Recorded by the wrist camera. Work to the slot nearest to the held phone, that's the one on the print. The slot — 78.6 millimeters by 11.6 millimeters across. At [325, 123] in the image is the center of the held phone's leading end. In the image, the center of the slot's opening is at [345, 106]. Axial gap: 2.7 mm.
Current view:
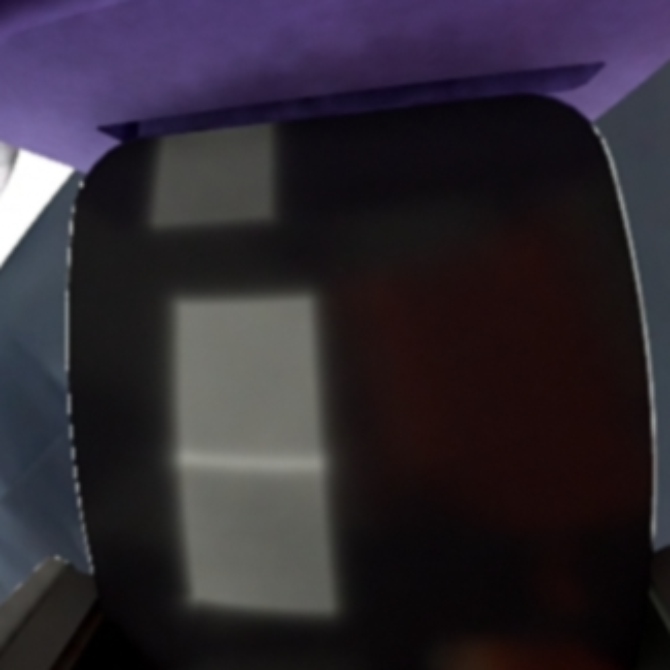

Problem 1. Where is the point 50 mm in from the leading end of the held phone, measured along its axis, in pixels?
[353, 490]
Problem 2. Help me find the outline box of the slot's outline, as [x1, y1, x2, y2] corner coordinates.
[91, 61, 609, 145]
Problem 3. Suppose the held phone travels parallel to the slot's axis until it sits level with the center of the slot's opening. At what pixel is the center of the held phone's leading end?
[324, 105]
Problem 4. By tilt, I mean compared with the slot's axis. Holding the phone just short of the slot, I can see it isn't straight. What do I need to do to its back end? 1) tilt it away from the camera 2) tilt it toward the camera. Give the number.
1
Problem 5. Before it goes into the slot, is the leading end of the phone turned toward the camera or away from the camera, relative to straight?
away
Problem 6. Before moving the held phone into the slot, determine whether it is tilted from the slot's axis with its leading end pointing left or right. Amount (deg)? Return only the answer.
right, 0.9 deg
